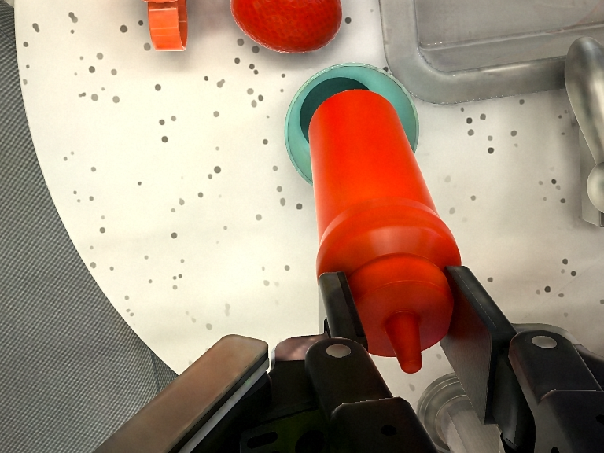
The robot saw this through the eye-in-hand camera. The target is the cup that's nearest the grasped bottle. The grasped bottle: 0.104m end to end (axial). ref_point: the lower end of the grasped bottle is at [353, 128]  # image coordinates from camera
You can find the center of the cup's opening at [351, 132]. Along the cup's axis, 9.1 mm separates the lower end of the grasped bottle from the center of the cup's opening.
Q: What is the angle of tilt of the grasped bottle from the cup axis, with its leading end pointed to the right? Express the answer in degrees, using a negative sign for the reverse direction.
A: -3

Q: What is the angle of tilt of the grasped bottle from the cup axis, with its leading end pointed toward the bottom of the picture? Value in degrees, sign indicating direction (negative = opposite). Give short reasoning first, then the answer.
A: Leading end at [353, 128]
50 mm back along its center line: [375, 218]
If it were straight, that would be at [369, 145]
The difference has a component of 76.7 px toward the bottom of the picture
At about 3.55 px/mm, that's 76.7 / 3.55 = 21.6 mm
Its back end leans asin(21.6 / 50) = 26° that way, so its leading end points toward the top of the picture
Final answer: -26

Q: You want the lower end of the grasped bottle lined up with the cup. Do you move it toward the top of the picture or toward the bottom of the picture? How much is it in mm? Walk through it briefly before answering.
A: Leading end at [353, 128], cup at [351, 132]
Gap along the axis ≈ 9.1 mm
Pushed straight in, it lands at [351, 126]
Its miss has a component of 6.1 px toward the top of the picture
Scale that way ≈ 2.83 px/mm
Offset = 6.1 / 2.83 = 2.2 mm
Final answer: 2.2 mm down

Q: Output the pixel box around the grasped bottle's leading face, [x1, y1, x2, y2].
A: [308, 87, 398, 166]

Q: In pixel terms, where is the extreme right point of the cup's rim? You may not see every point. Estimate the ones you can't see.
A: [416, 132]

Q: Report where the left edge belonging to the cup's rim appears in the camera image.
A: [287, 132]

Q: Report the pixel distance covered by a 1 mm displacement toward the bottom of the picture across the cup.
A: 2.8

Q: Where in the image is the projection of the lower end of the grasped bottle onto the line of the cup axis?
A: [354, 134]
